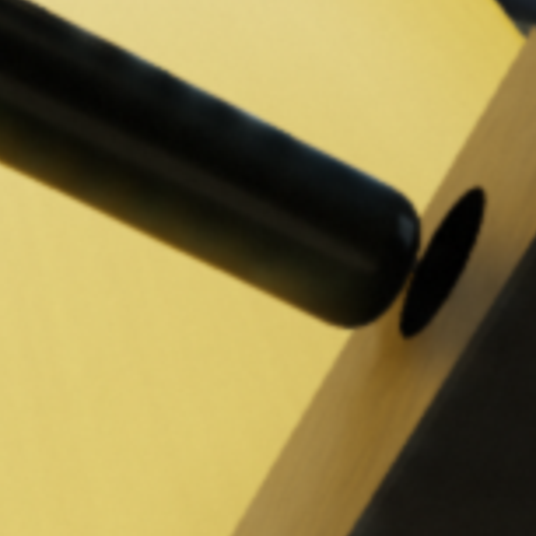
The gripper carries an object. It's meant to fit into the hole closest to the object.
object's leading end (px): (400, 275)
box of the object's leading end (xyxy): [366, 213, 435, 338]
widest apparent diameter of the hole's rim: 169 px
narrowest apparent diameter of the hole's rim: 44 px
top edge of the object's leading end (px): (431, 213)
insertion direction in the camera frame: [0.88, 0.44, 0.19]
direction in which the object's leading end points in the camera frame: [0.88, 0.44, 0.20]
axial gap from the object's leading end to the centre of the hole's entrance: 0.14 cm
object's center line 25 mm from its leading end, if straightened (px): (55, 102)
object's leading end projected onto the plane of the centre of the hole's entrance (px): (418, 285)
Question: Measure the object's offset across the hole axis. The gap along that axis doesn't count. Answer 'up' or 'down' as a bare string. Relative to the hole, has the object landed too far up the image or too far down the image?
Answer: down
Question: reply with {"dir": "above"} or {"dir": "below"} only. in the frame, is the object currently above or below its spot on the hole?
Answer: {"dir": "below"}
